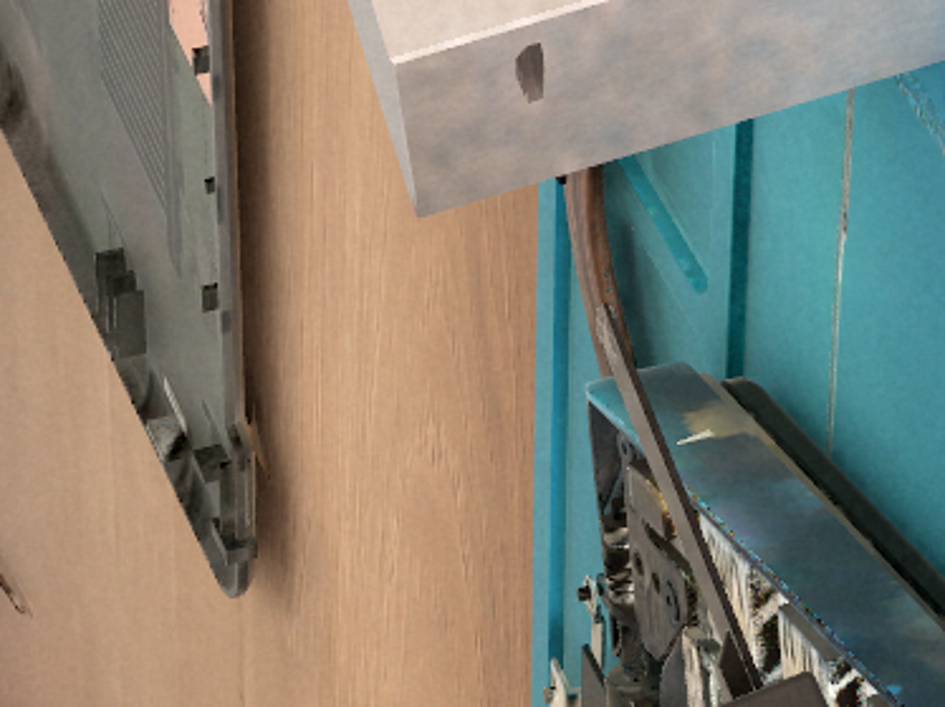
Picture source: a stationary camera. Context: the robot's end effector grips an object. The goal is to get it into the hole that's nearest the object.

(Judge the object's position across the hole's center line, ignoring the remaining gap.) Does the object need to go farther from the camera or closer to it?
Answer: Farther from the camera, by 1.8 mm.
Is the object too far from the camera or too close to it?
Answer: Too close to the camera, by 1.8 mm.
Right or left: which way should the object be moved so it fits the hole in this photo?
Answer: right
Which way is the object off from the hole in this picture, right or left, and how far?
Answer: Left, 0.7 mm
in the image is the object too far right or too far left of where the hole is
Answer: too far left
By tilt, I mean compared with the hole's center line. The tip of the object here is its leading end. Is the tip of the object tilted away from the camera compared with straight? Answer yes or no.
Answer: no
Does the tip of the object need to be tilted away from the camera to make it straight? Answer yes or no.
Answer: yes
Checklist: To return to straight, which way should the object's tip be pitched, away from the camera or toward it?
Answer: The tip should be pitched 5° away from the camera.
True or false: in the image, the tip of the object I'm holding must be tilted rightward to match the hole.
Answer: True
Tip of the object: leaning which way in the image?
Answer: Left
